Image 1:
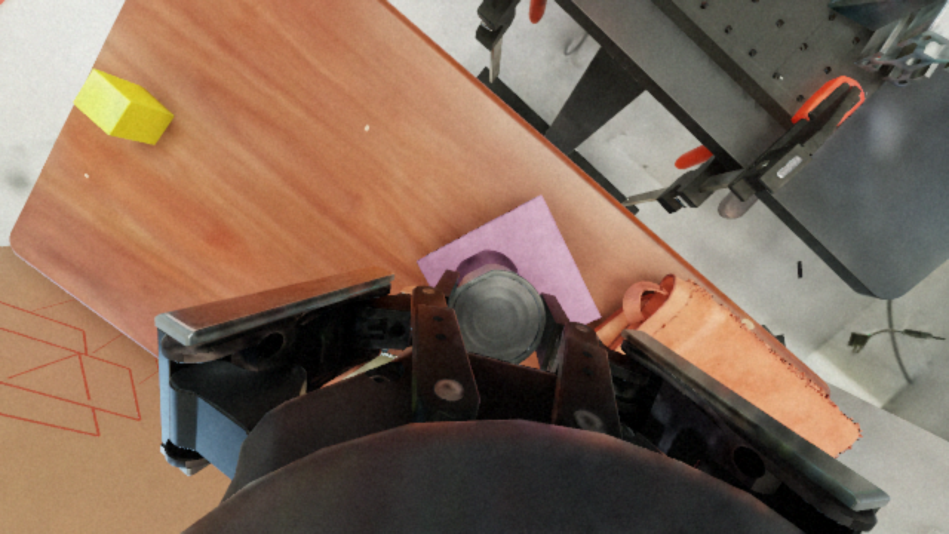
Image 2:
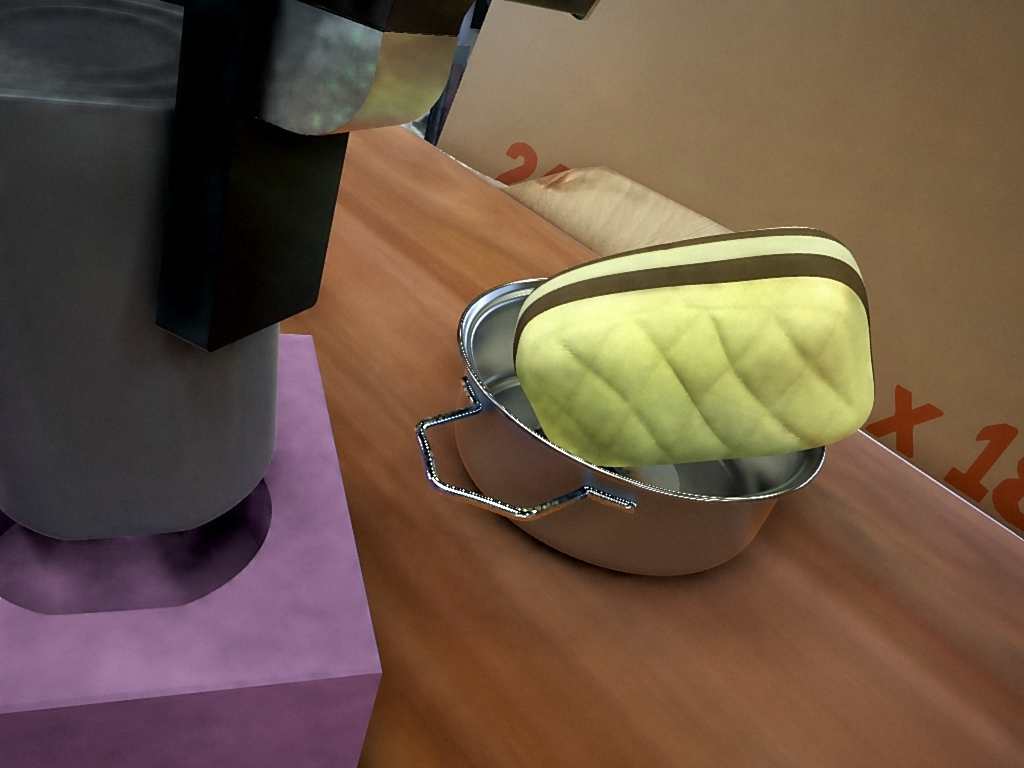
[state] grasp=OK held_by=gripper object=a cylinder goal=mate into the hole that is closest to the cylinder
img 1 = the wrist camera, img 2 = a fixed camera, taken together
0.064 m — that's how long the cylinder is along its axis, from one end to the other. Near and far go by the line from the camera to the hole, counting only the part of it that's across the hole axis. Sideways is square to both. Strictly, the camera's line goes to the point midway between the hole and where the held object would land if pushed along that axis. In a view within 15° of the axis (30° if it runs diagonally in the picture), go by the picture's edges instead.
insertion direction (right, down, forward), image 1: [0.05, -0.17, 0.98]
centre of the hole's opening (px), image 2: [126, 507]
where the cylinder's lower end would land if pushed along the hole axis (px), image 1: [490, 294]
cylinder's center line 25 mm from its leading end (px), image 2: [121, 312]
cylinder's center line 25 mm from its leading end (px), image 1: [492, 304]
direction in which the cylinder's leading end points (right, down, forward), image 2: [-0.20, 0.76, 0.62]
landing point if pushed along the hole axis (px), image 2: [136, 473]
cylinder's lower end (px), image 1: [490, 297]

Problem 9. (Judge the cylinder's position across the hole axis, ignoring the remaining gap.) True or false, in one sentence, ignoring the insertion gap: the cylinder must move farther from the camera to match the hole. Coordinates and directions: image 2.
False, it must not move farther from the camera.

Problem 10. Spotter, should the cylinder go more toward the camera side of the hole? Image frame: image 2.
Yes
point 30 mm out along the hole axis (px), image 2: [126, 346]

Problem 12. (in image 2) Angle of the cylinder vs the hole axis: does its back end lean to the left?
yes
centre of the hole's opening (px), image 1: [486, 283]

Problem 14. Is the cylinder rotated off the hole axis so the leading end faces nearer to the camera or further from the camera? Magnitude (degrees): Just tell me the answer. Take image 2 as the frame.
4 degrees further

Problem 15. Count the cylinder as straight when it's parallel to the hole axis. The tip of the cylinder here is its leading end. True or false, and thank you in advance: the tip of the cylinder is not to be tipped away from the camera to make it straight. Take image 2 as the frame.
True
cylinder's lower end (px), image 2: [137, 440]
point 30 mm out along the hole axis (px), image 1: [485, 294]

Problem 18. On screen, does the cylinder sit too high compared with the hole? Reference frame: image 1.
No

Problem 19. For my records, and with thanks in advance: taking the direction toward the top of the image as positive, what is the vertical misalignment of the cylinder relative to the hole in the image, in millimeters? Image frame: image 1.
-7.5 mm
